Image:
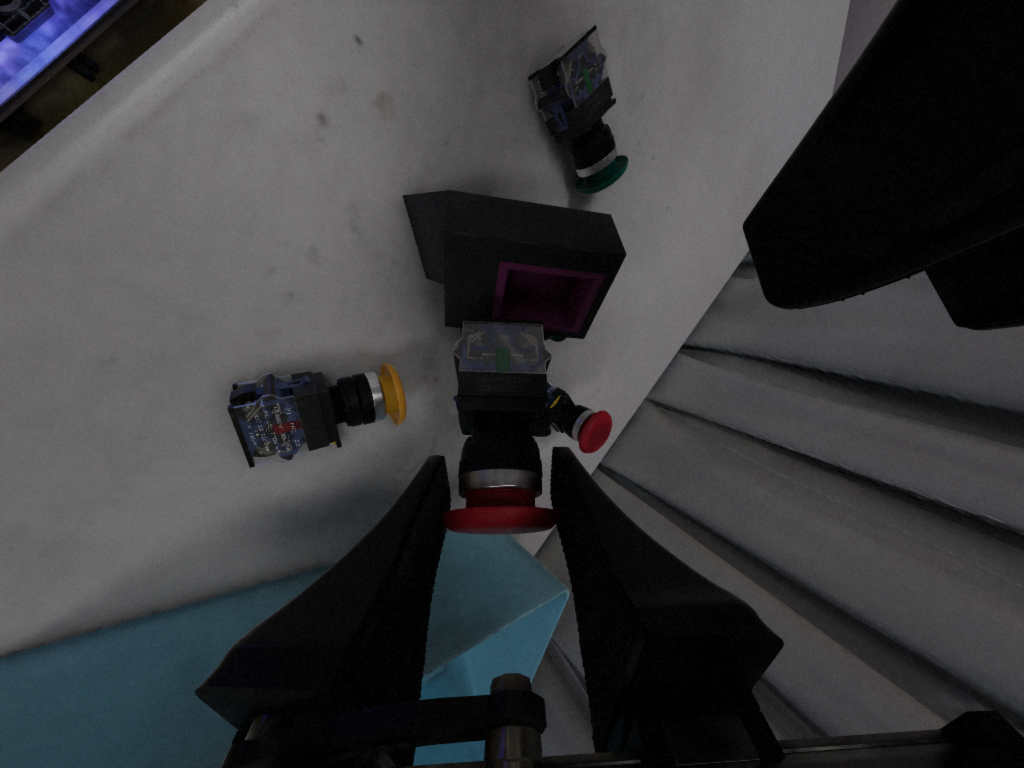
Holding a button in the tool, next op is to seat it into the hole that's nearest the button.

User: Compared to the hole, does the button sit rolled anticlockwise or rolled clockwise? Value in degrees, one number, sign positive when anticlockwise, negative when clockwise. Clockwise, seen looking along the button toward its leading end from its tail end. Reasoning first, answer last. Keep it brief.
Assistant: Across its leading end, its midline runs from x=464, y=338 to x=538, y=341
Matched to the hole, that would run from x=464, y=336 to x=538, y=343
So it's rolled about 5° anticlockwise
So: 5

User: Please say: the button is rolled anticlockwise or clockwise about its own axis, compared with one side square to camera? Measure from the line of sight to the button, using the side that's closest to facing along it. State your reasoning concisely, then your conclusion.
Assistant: Across its leading end, its midline runs from x=464, y=338 to x=538, y=341
Square to the camera, that would run from x=464, y=339 to x=538, y=340
So it's rolled about 2° clockwise
So: Clockwise

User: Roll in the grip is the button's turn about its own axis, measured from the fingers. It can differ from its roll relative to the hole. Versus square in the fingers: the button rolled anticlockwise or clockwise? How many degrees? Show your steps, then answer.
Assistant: Across its leading end, its midline runs from x=464, y=338 to x=538, y=341
Square in the fingers, that would run from x=464, y=341 to x=539, y=339
So it's rolled about 6° clockwise
So: 6 degrees clockwise

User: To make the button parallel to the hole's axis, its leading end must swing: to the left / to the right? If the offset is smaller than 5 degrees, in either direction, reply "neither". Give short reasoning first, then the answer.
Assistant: Leading end at x=501, y=340
50 mm back along its center line: x=500, y=452
If it were straight, that would be at x=503, y=446
The difference has a component of 5.0 px to the left
At about 2.78 px/mm, that's 5.0 / 2.78 = 1.8 mm
Its tail end leans asin(1.8 / 50) = 2° that way, so its leading end points to the right
So: neither

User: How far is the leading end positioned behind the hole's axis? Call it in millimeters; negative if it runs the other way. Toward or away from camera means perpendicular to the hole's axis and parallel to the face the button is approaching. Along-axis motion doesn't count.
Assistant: 1.3

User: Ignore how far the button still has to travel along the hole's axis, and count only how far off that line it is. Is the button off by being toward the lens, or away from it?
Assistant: Away from the lens, 1.3 mm.

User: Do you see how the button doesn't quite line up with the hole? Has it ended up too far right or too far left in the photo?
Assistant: It's ended up too far left.

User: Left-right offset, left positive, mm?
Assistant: 20.4 mm

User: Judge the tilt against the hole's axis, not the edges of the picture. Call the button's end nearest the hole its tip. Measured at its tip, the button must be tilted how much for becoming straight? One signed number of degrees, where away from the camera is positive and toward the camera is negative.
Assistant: +6°

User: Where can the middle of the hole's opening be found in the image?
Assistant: x=543, y=301

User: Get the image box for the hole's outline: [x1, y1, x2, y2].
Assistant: [499, 268, 594, 327]

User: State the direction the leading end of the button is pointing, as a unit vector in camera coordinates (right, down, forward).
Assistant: [-0.01, -0.88, 0.47]

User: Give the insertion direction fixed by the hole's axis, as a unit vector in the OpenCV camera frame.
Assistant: [-0.03, -0.82, 0.57]

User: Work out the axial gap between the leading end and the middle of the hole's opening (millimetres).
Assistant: 21.2

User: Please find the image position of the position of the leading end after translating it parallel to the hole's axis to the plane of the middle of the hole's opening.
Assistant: x=501, y=307
